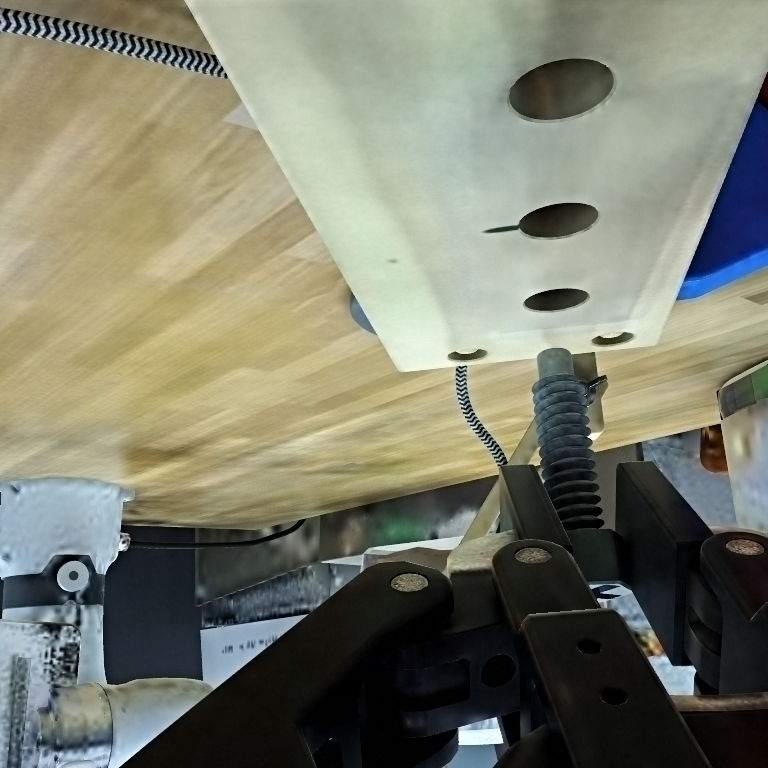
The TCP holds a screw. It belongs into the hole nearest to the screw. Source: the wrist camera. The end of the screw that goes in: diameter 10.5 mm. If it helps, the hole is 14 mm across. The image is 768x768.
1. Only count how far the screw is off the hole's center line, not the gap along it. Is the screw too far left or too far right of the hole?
left
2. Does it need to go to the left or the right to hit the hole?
right
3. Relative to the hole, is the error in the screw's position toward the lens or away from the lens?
Toward the lens
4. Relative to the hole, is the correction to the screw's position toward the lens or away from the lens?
Away from the lens
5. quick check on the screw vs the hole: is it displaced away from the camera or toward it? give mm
toward the camera, 3 mm
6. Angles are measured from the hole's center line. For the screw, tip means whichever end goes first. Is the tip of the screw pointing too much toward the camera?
No
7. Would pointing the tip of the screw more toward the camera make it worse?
No
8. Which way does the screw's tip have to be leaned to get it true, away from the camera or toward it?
Toward
